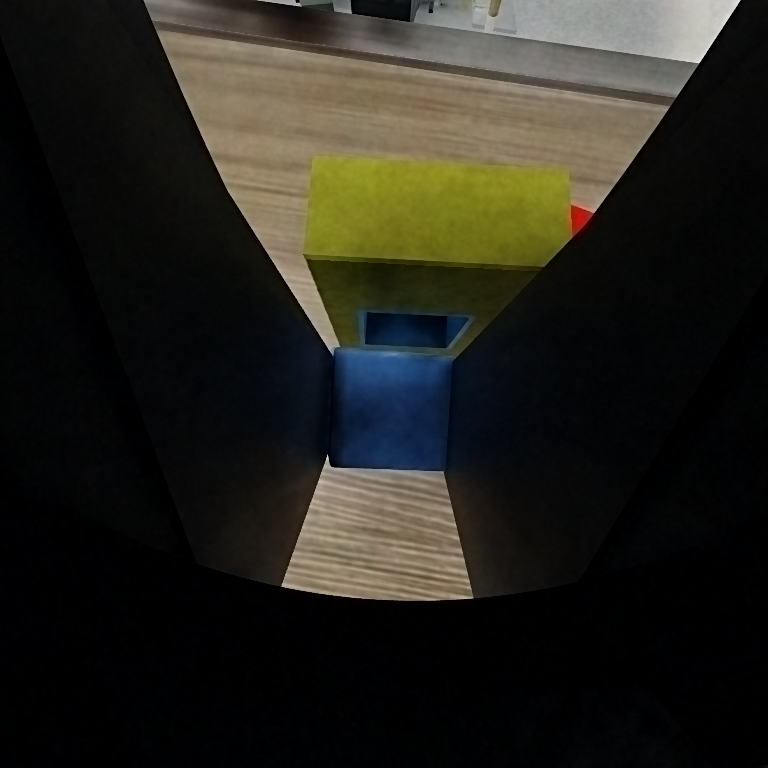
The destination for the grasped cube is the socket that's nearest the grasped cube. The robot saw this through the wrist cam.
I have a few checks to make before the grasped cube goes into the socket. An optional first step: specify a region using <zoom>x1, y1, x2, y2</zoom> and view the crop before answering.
<zoom>130, 190, 460, 520</zoom>
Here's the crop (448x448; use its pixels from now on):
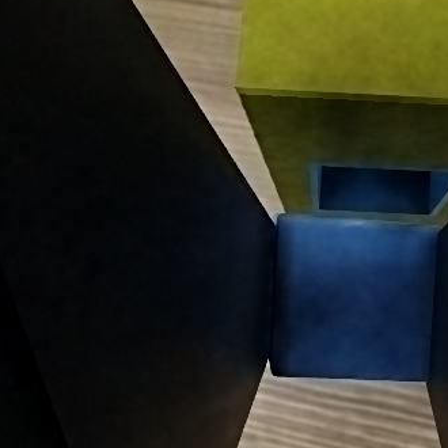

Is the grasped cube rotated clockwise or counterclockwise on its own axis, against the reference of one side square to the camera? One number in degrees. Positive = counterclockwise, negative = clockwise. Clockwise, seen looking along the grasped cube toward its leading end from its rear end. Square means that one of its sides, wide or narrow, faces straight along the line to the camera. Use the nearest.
-10

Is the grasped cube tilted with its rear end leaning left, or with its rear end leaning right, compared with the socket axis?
left

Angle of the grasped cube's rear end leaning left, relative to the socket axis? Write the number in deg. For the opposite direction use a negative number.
2

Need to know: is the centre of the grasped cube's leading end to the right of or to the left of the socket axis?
left

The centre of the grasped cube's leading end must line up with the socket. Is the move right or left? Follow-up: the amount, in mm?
right, 7 mm

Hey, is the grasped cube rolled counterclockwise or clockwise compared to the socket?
clockwise

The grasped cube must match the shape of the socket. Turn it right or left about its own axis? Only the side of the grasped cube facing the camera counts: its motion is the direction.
left

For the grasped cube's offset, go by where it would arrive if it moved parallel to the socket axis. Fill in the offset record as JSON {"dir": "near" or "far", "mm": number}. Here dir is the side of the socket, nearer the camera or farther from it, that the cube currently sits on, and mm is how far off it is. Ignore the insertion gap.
{"dir": "near", "mm": 19}

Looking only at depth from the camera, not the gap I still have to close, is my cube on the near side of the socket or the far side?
It's on the near side.

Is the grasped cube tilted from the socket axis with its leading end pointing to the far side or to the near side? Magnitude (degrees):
near side, 16°

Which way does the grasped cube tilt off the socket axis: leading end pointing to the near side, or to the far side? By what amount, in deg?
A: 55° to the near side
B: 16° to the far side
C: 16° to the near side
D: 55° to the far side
C
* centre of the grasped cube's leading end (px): (348, 217)
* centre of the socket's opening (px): (380, 193)
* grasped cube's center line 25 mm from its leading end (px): (339, 340)
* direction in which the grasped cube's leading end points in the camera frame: [0.07, -0.99, -0.10]
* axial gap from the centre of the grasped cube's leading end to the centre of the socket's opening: 12 mm
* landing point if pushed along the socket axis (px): (351, 161)
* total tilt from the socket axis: 16°
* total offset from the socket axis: 20 mm
